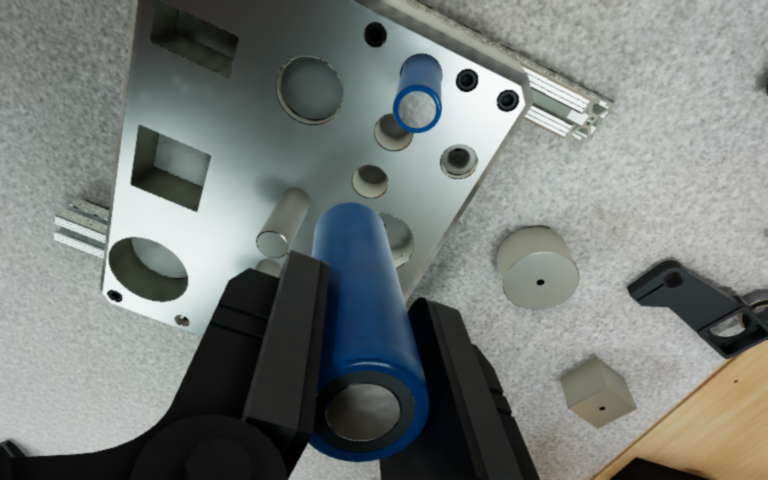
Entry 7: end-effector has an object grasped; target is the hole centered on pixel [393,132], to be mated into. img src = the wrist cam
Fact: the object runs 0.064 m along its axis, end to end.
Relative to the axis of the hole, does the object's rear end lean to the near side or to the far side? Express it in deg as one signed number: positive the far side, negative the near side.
-13

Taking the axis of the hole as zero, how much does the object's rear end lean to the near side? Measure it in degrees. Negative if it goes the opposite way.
+13

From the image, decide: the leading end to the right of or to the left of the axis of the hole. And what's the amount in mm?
Left, 6.3 mm

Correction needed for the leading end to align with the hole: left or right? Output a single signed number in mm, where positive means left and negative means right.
-6.3

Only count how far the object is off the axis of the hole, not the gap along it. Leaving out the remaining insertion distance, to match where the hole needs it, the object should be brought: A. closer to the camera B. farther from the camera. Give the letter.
B

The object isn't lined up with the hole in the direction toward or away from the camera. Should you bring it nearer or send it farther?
Farther
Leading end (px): (350, 234)
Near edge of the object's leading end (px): (356, 201)
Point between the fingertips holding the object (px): (352, 345)
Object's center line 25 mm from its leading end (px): (353, 279)
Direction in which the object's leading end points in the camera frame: [-0.10, -0.38, 0.92]
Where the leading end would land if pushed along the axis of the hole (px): (388, 99)
